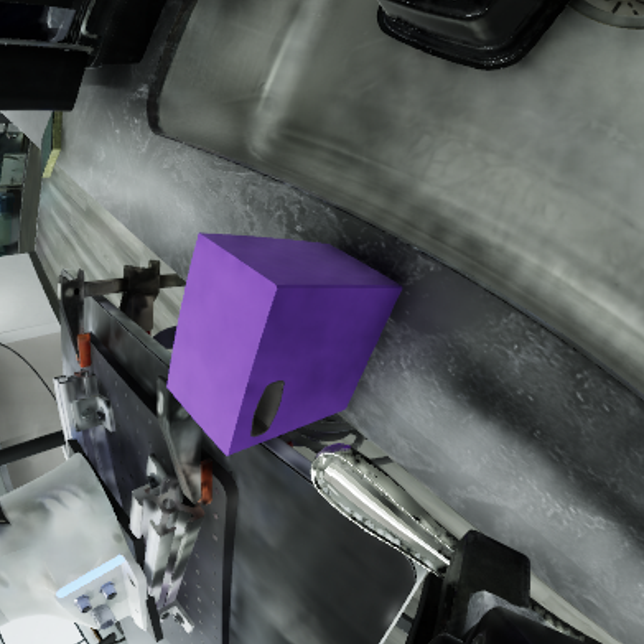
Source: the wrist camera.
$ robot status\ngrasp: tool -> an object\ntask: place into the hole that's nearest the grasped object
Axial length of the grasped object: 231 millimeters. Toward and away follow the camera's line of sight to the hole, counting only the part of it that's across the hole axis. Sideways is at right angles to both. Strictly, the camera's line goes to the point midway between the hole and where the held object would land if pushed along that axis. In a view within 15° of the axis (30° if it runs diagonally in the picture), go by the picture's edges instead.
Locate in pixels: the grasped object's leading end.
(317, 456)

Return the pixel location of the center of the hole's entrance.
(267, 409)

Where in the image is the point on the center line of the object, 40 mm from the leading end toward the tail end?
(418, 536)

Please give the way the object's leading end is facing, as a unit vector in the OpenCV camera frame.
[-0.77, -0.57, 0.29]

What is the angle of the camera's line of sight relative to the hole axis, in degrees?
59 degrees

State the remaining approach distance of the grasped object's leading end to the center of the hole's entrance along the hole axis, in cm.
2.53 cm

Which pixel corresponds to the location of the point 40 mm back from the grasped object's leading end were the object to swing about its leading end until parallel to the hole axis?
(414, 541)

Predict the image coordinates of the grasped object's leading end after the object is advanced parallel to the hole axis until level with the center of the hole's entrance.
(266, 409)

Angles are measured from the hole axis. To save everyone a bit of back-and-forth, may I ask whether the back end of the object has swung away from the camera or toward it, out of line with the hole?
Away

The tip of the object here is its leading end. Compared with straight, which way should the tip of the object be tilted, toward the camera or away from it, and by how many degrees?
Away from the camera, 3°

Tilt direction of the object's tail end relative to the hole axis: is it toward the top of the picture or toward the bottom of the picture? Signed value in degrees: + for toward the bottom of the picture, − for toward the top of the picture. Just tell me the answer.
-3

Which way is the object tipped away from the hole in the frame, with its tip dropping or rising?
dropping
